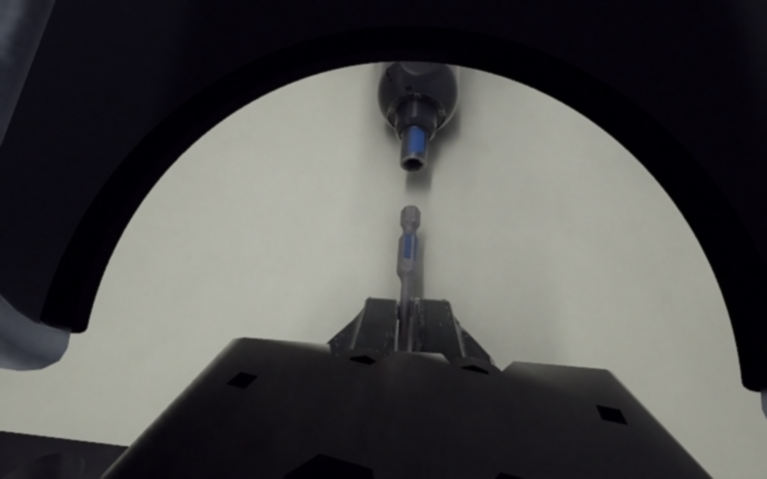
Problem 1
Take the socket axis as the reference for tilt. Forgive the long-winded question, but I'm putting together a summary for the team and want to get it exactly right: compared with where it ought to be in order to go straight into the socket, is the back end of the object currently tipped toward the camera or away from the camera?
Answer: Toward
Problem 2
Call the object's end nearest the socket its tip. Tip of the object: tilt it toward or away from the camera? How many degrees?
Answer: Toward, 5°
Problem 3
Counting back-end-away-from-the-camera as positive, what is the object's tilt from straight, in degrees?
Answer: -5 degrees
